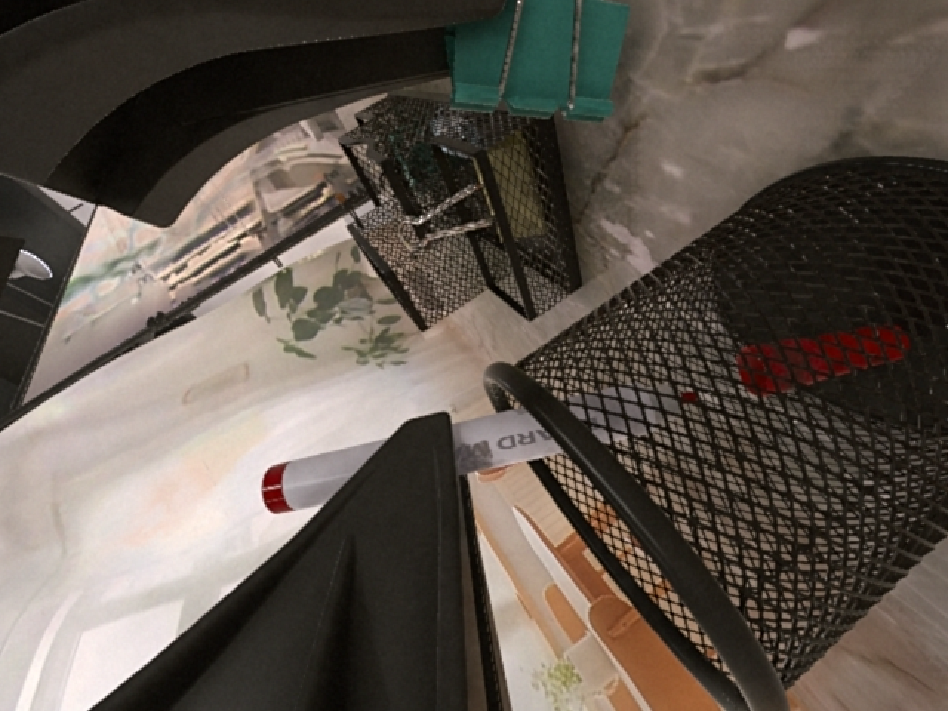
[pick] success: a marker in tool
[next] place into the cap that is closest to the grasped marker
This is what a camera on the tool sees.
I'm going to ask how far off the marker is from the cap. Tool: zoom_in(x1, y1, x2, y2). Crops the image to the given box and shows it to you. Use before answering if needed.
zoom_in(530, 190, 850, 510)
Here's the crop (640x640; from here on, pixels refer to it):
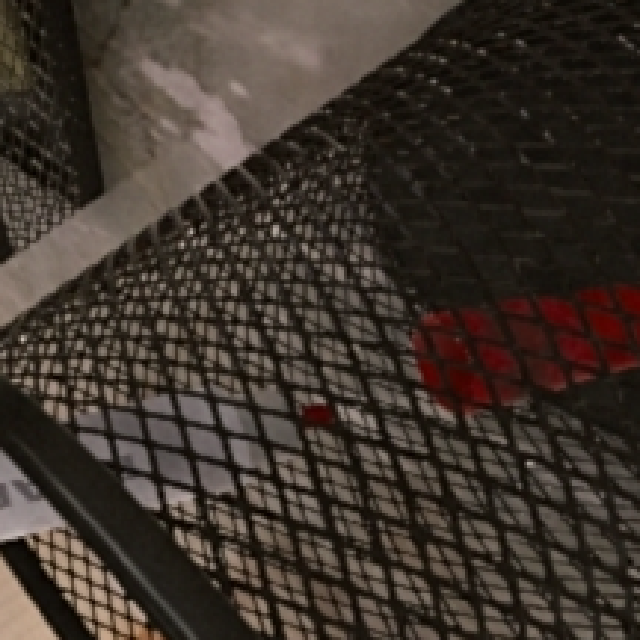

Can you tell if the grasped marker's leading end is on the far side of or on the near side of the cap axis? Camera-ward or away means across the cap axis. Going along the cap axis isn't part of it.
Near side

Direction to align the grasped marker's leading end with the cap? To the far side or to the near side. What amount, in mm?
4.4 mm to the far side

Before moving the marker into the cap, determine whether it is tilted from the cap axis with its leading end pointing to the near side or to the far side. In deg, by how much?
7° to the far side
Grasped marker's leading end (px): (338,410)
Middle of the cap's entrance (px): (441,366)
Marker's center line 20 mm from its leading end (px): (188,443)
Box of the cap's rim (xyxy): [414, 320, 472, 411]
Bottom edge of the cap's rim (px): (458,412)
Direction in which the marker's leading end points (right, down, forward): [0.97, -0.23, -0.03]
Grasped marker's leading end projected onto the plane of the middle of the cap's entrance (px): (466,382)
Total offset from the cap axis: 5.2 mm
